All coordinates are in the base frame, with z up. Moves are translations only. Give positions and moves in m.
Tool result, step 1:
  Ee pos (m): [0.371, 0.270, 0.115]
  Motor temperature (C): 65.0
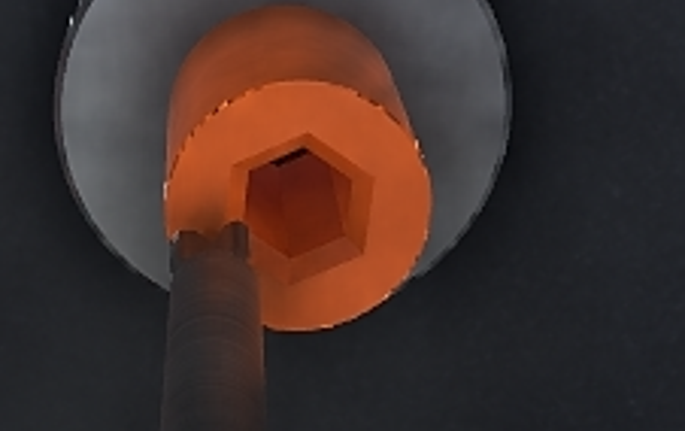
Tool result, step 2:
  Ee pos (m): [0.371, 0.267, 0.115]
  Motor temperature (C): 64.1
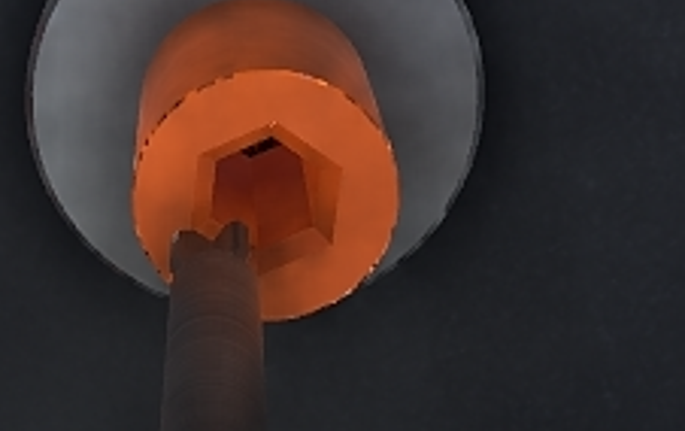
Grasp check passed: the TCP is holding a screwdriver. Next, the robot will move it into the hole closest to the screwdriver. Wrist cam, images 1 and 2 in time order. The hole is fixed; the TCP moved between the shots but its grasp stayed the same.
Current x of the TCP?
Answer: 0.371

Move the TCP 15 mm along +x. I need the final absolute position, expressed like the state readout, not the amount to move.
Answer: [0.386, 0.267, 0.115]

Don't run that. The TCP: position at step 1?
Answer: [0.371, 0.270, 0.115]

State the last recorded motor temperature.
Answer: 64.1 C
